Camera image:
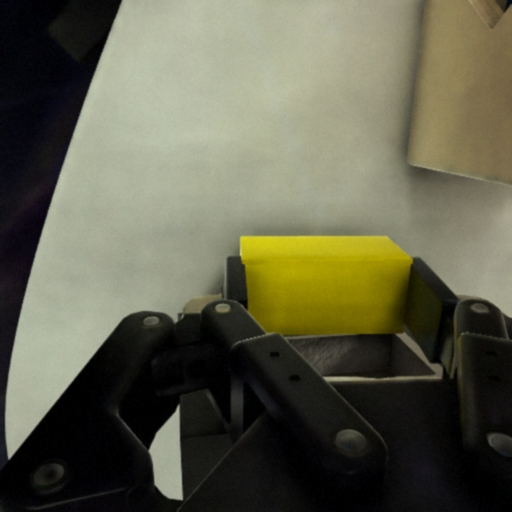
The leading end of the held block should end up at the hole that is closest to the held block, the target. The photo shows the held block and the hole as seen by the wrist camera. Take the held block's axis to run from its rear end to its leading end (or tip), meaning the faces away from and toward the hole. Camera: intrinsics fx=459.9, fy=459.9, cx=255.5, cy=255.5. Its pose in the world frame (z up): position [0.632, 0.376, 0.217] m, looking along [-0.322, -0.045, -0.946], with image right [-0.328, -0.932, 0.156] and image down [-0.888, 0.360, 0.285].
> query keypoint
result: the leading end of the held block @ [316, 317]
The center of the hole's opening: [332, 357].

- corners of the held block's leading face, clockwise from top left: [239, 302], [379, 301], [404, 334], [241, 336]
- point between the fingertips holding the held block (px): [319, 273]
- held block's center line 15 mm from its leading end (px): [318, 281]
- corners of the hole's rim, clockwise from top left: [241, 342], [393, 331], [436, 374], [255, 390]
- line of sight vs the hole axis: 61.4°
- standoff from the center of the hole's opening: 9.7 mm
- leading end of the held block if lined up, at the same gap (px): [334, 333]
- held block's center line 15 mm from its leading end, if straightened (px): [318, 281]
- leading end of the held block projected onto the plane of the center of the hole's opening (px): [315, 339]
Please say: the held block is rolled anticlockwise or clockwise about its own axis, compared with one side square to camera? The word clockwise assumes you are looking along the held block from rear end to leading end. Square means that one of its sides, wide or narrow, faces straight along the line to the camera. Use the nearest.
anticlockwise
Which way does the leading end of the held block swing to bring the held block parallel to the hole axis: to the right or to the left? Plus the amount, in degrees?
0.6° right
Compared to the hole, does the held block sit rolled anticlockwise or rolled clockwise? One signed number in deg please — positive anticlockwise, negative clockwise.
-6.7
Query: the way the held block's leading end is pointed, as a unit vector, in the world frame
[-0.94, 0.34, -0.04]
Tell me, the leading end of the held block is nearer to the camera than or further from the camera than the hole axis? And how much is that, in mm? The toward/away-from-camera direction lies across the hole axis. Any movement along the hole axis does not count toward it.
13.1 mm further
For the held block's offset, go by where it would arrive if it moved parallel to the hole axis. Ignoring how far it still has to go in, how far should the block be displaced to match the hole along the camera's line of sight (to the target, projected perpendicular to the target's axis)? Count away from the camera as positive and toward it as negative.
-13.1 mm
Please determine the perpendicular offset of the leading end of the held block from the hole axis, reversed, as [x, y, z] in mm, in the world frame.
[-0.8, -2.3, 14.7]
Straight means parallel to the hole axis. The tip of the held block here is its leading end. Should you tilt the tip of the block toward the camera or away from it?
toward
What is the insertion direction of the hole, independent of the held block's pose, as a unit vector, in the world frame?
[-0.94, 0.34, 0.00]
